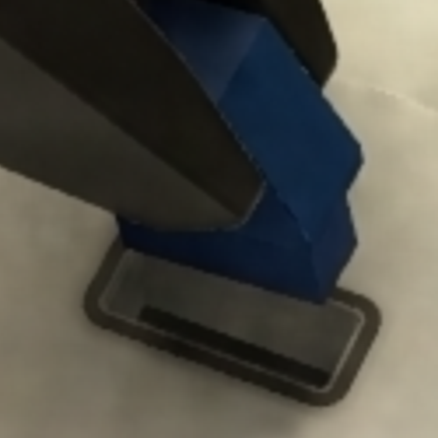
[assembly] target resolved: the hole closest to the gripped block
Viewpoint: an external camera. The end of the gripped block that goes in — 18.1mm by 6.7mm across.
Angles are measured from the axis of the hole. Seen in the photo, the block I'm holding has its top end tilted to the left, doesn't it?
Yes

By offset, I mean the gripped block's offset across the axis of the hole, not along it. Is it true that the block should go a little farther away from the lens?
No

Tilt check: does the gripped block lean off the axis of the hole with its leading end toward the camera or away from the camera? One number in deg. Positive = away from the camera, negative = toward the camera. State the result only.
-5

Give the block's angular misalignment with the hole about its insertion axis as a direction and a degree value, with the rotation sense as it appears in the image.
clockwise 2 deg

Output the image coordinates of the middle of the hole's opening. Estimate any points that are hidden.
(232, 311)

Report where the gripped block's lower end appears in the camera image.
(240, 245)

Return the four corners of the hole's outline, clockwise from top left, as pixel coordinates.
(141, 234), (361, 315), (324, 389), (102, 306)

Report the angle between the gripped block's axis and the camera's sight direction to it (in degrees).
38°

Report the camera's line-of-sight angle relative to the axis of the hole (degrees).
31°

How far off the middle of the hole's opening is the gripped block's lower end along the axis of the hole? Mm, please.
5.2 mm

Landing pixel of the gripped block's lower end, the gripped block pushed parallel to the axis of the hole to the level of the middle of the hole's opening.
(241, 279)

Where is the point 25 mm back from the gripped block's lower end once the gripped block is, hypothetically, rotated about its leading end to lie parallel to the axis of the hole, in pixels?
(239, 71)

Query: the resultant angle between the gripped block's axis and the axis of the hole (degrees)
10°
